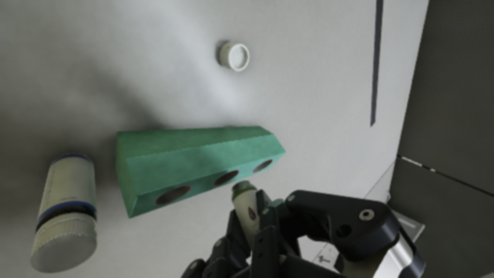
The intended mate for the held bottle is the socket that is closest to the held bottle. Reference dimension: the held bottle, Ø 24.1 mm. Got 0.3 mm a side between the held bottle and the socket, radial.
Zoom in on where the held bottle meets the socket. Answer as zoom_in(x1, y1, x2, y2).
zoom_in(190, 160, 290, 260)
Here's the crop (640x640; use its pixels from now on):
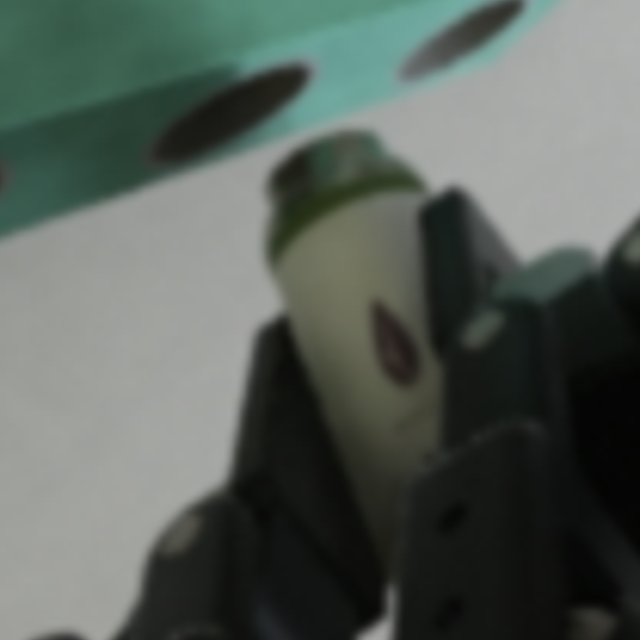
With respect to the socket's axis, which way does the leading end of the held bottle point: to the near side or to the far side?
Far side
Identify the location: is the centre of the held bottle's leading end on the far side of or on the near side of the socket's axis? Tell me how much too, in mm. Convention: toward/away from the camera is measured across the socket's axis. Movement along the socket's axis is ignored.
Hard to tell from this view: somewhere between 2.0 mm to the near side and 12.0 mm to the far side. A closer look or another angle would help.
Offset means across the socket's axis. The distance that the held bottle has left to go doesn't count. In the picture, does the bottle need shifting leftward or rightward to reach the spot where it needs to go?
It needs shifting leftward.
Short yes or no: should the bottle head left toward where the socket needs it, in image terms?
Yes
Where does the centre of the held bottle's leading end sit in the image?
[325, 172]
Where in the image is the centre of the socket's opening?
[233, 114]
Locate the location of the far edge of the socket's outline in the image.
[245, 133]
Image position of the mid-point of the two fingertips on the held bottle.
[402, 315]
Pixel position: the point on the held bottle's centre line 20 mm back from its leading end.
[380, 297]
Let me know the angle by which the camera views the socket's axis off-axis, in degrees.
75
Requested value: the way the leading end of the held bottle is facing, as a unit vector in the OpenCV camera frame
[-0.38, -0.65, 0.66]
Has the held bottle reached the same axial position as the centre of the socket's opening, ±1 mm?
No
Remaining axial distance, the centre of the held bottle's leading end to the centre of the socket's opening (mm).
12.2 mm
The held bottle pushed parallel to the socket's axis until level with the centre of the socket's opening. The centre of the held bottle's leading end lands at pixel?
[284, 98]
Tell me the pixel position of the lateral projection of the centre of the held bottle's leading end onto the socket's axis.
[274, 192]
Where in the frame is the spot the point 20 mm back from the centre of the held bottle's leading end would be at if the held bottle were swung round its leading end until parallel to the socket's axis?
[396, 303]
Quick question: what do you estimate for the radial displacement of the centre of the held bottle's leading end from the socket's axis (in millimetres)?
9.6
